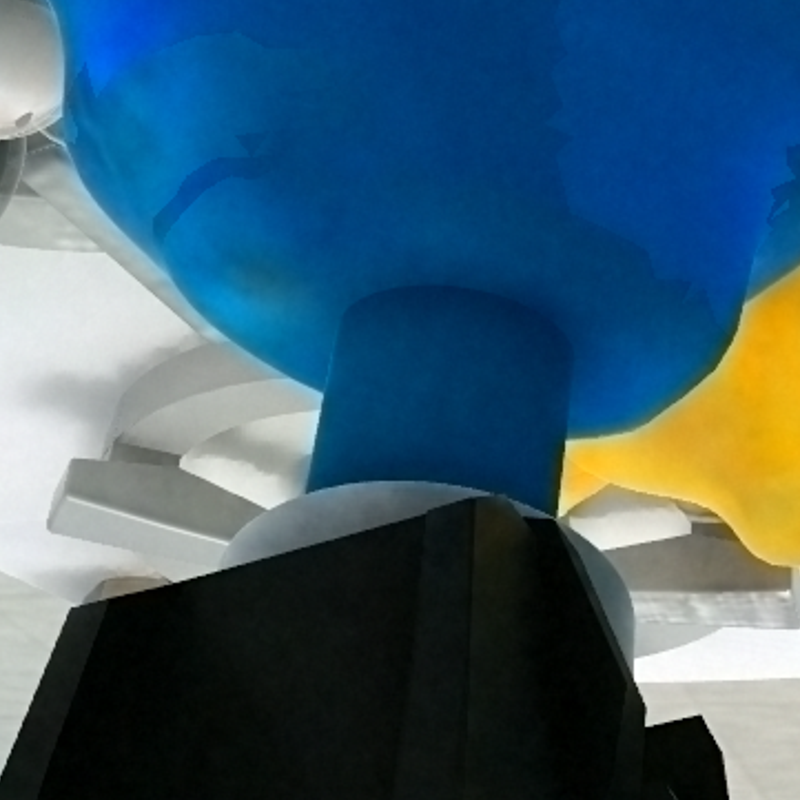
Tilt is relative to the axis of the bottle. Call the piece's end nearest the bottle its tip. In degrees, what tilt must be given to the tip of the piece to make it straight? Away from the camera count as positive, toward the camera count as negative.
-11°
